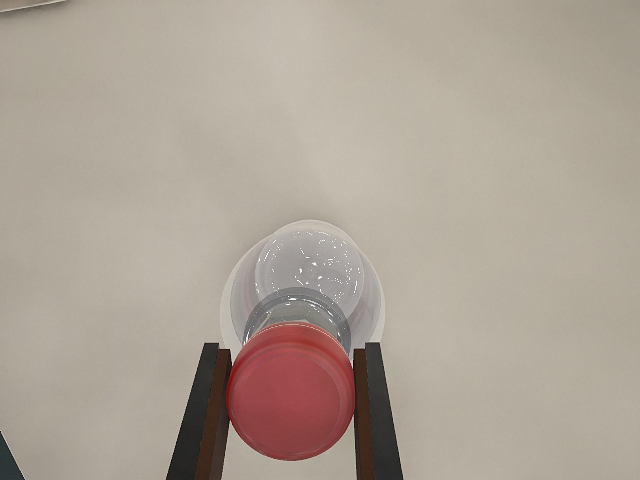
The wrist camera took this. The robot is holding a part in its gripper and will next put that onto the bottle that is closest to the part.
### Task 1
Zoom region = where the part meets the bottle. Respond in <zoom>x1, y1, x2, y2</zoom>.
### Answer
<zoom>170, 270, 380, 480</zoom>
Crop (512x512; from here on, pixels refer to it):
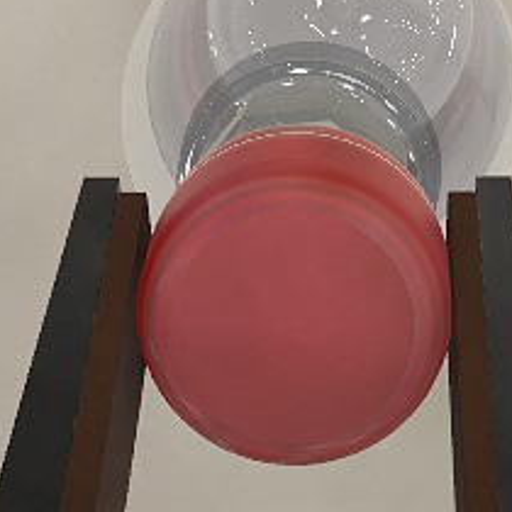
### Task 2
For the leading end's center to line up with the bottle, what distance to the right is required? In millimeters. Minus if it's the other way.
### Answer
-0.9
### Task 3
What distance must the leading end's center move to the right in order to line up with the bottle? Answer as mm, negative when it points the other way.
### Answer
-0.9
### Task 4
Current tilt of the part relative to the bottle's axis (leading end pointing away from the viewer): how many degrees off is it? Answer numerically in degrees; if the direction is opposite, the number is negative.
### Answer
-4
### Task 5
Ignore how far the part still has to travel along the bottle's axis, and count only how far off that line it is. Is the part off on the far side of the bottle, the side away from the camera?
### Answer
Yes
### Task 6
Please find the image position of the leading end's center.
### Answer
[300, 263]
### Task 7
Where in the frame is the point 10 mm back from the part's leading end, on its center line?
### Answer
[296, 297]
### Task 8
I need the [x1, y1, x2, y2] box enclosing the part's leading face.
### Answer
[155, 122, 444, 400]
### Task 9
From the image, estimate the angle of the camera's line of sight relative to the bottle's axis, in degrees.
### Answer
15
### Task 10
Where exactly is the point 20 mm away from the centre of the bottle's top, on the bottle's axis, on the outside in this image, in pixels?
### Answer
[289, 273]
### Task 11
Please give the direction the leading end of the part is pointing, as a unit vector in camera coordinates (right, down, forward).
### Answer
[0.00, -0.14, 0.99]
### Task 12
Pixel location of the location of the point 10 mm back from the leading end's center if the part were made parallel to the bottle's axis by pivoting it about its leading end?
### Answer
[295, 290]
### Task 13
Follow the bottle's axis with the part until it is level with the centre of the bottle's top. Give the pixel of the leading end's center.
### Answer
[302, 251]
